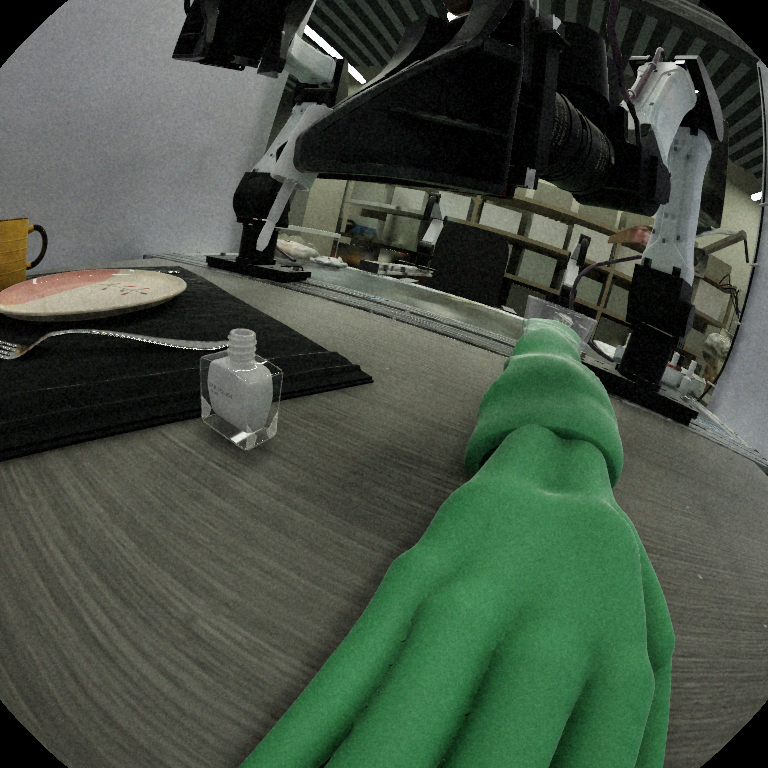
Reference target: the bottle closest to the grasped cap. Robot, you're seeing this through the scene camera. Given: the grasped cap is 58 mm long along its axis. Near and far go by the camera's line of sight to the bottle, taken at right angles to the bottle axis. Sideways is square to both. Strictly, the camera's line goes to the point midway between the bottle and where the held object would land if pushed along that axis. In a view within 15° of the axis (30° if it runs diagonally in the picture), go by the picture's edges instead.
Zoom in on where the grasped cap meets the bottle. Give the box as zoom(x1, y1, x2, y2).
zoom(130, 110, 400, 380)
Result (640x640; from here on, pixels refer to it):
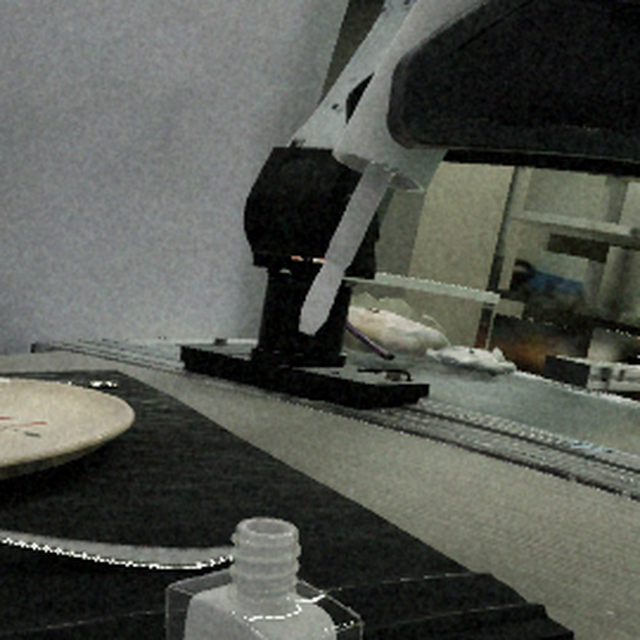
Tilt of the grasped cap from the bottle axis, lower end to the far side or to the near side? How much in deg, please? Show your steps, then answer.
If it were straight, the grasped cap would be seen about 86° from end-on
It's seen about 88° from end-on
Its top leans 88 - 86 = 2° to the far side, so its lower end points to the near side
=> Near side, 2°
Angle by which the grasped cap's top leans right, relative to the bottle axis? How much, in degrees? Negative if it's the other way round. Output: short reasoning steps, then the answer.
Lower end at [306, 332]
30 mm back along its center line: [387, 156]
If it were straight, that would be at [343, 143]
The difference has a component of 45.9 px right
At about 6.52 px/mm, that's 45.9 / 6.52 = 7.0 mm
Its top leans asin(7.0 / 30) = 13° that way, so its lower end points left
=> 13
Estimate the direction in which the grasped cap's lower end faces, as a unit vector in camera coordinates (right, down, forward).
[-0.42, 0.87, 0.25]
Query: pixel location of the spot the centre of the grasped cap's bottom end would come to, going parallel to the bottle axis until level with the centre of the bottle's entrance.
[280, 530]
